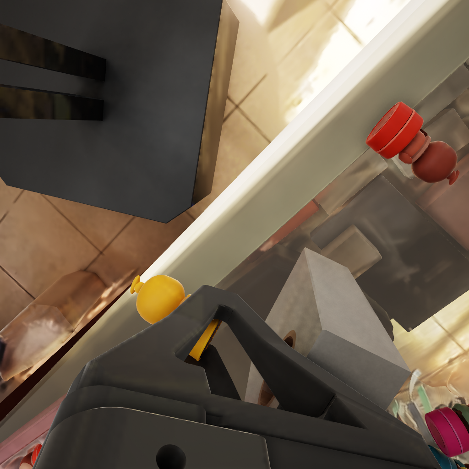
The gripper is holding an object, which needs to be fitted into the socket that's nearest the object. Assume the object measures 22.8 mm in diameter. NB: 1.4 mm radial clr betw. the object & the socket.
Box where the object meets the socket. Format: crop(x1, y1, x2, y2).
crop(90, 199, 360, 469)
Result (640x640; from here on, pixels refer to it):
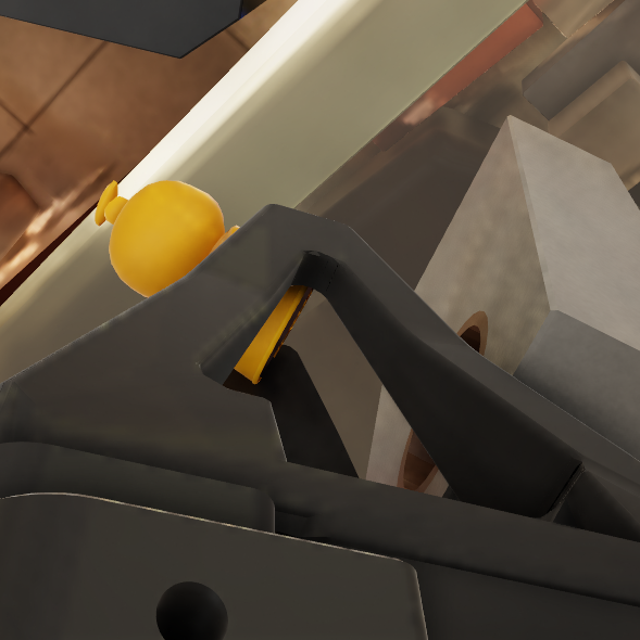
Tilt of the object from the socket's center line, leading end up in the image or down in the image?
down
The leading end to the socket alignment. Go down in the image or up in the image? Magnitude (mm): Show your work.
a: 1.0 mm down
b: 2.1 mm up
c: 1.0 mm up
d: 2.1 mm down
Leading end at (295, 316), socket at (441, 405)
Gap along the axis ≈ 25.3 mm
Pushed straight in, it lands at (444, 391)
Its miss has a component of 14.7 px up in the image
Scale that way ≈ 6.9 px/mm
Offset = 14.7 / 6.9 = 2.1 mm
Answer: d
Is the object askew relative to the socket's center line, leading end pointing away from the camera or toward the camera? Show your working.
Leading end at (295, 316)
30 mm back along its center line: (131, 218)
If it were straight, that would be at (121, 229)
The difference has a component of 2.6 px away from the camera
At about 1.23 px/mm, that's 2.6 / 1.23 = 2.1 mm
Its tail end leans asin(2.1 / 30) = 4° that way, so its leading end points toward the camera
Answer: toward
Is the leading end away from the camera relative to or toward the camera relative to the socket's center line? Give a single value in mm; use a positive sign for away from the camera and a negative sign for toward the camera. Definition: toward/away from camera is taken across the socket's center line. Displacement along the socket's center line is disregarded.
1.7
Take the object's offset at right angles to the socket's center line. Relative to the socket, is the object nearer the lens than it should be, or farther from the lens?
Farther
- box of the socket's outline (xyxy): [403, 325, 480, 492]
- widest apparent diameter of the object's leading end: 154 px
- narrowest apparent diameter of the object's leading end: 7 px
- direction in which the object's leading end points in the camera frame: [0.87, 0.48, -0.13]
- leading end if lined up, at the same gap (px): (289, 329)
